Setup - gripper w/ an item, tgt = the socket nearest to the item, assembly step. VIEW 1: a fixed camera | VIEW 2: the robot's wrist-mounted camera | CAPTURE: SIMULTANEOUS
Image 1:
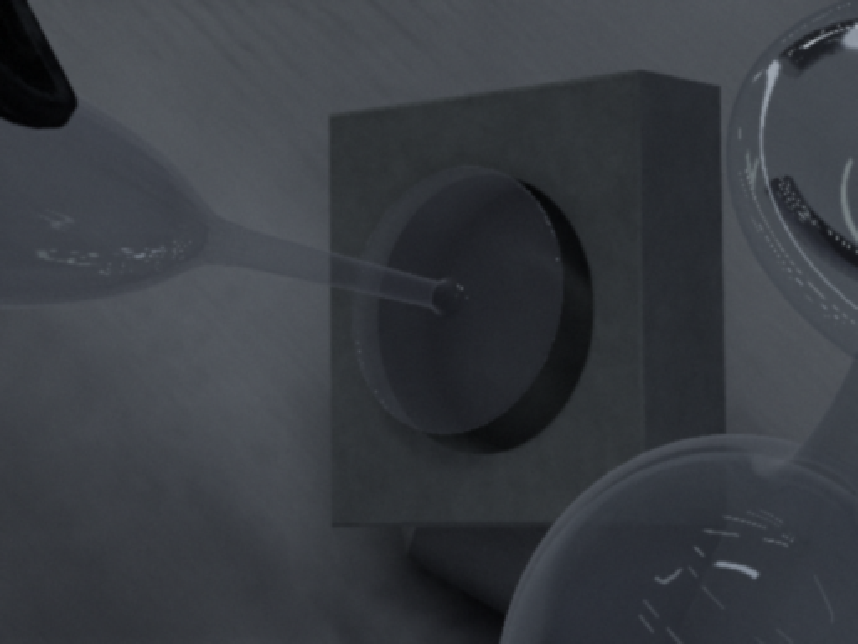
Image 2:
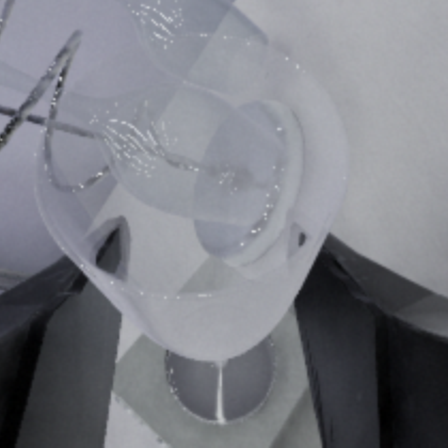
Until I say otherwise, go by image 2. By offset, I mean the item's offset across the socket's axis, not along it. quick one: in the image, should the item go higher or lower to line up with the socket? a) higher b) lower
a
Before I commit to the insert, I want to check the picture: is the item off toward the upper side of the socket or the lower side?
It's off toward the lower side in the picture.
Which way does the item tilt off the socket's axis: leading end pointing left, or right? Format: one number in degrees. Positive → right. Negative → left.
4
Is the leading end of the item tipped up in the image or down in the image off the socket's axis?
up
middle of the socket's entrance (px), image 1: x=482, y=314
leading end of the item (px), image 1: x=456, y=300
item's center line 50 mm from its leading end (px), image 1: x=296, y=260
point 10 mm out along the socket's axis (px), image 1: x=451, y=311
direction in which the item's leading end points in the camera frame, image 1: [0.64, 0.15, 0.76]
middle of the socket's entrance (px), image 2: x=220, y=358
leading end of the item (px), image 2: x=221, y=362
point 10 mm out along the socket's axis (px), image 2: x=221, y=352
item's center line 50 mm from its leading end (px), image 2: x=218, y=341
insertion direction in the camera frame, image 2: [-0.06, 0.61, 0.79]
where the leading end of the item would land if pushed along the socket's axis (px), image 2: x=220, y=365
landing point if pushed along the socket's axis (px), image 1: x=473, y=301
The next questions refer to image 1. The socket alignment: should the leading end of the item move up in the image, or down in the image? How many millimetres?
down, 2.6 mm
